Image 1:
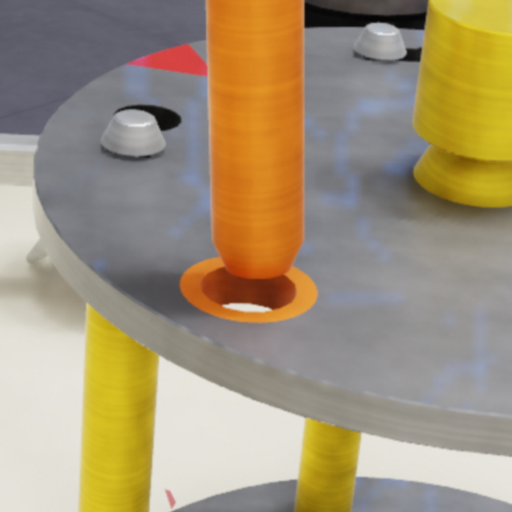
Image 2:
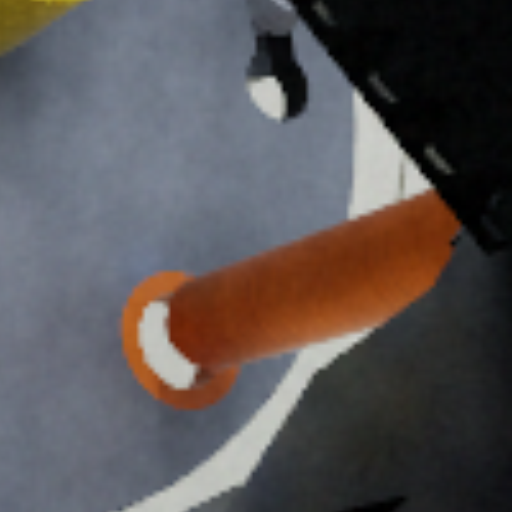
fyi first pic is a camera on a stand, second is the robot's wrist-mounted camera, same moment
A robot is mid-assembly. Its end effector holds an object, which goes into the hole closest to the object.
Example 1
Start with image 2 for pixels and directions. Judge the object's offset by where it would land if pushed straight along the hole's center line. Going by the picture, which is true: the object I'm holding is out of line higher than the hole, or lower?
higher
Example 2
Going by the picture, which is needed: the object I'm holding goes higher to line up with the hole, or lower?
lower
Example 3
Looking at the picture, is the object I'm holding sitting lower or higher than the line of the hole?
higher
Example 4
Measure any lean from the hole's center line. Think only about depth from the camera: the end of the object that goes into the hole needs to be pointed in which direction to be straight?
Toward the camera
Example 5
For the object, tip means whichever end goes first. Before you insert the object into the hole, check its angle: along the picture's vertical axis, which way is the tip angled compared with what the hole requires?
Up
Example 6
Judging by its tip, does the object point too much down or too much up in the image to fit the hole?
up
